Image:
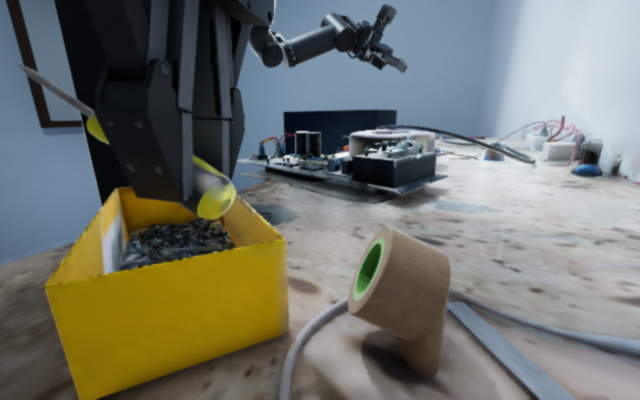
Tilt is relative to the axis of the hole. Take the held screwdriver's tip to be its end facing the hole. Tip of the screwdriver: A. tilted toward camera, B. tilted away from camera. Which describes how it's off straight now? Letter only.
A
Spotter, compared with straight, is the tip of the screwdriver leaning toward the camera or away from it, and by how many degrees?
Toward the camera, 9°
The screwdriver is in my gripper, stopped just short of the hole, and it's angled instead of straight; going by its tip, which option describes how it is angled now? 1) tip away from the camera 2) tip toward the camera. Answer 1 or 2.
2
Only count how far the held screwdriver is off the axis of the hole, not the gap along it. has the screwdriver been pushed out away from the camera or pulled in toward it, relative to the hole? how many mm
pushed out away from the camera, 3 mm
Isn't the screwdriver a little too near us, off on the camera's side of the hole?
No
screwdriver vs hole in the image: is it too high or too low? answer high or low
low
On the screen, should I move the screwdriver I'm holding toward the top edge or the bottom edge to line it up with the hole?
top
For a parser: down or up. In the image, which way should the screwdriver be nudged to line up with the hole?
up
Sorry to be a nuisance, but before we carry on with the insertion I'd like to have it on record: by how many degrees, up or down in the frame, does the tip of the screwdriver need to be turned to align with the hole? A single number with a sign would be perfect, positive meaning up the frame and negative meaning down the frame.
+9°
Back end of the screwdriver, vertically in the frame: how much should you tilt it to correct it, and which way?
9°, down
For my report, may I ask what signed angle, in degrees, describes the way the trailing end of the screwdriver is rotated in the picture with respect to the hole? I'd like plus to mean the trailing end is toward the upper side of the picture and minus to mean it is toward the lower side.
+9°
